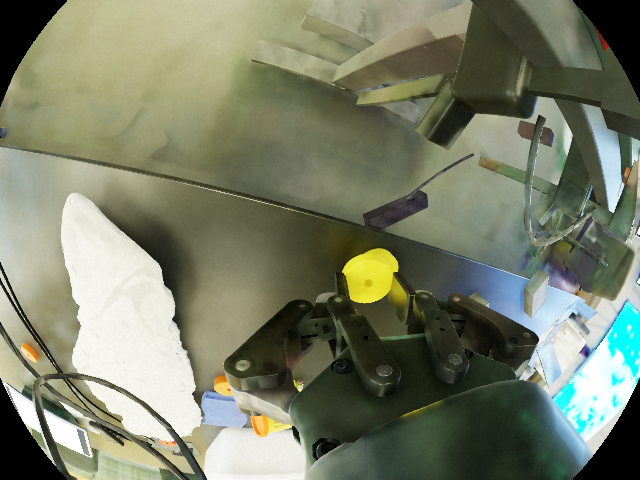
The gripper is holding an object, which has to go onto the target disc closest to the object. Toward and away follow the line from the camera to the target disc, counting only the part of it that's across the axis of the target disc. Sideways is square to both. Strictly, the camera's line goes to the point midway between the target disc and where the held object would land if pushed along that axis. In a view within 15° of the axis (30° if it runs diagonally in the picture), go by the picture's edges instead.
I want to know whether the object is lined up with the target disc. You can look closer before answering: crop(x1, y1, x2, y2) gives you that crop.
crop(280, 200, 400, 320)
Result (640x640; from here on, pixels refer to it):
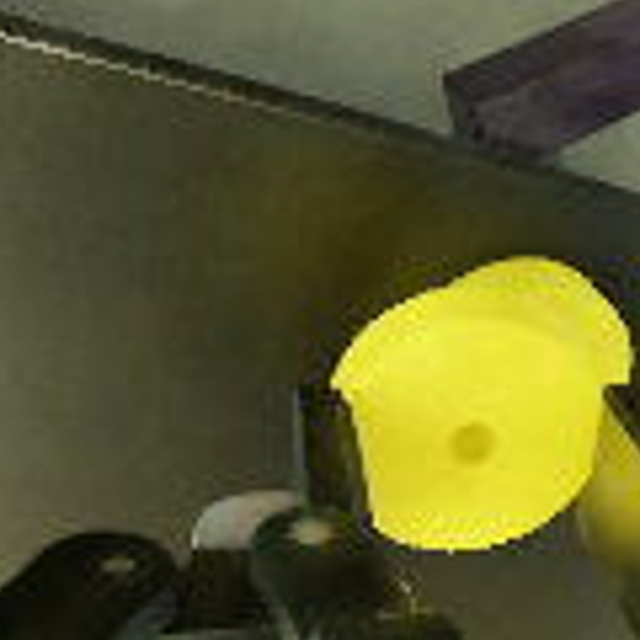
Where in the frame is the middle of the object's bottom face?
(458, 400)
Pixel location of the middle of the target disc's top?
(527, 398)
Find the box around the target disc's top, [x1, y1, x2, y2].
[414, 293, 633, 493]
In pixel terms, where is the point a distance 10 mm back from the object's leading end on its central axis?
(471, 441)
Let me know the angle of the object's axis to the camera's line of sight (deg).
34
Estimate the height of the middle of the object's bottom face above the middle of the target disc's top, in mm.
7
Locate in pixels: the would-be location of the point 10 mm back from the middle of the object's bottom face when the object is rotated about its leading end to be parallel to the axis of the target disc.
(487, 444)
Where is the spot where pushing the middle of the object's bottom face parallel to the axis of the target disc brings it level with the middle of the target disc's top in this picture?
(439, 372)
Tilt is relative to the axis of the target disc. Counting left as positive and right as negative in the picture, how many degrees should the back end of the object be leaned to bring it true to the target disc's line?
-8°
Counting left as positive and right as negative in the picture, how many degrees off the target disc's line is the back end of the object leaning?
8°
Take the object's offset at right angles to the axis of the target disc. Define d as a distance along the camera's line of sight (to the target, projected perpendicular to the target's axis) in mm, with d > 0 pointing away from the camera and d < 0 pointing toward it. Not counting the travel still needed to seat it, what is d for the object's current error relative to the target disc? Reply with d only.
-14
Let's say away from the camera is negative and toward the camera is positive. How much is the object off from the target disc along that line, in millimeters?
+14 mm
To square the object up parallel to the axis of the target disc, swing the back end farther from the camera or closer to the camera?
Farther
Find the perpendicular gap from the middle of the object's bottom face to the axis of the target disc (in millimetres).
17
